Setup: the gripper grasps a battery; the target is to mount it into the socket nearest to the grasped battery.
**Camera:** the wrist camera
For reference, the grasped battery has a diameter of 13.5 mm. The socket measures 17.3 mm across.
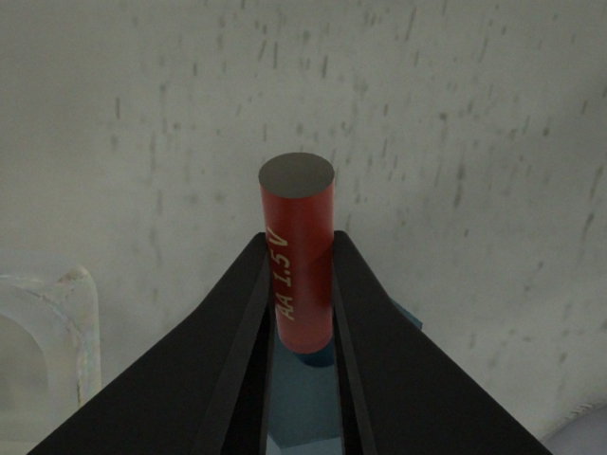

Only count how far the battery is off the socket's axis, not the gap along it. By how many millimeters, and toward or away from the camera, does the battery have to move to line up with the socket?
11.4 mm away from the camera.
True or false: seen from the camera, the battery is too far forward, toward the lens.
True
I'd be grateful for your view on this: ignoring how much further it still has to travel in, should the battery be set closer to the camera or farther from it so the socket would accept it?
farther
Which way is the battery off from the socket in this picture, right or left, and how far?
Left, 3.7 mm
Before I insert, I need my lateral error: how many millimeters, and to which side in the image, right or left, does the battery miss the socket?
3.7 mm, left
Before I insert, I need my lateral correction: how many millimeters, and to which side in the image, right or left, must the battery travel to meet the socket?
3.7 mm, right
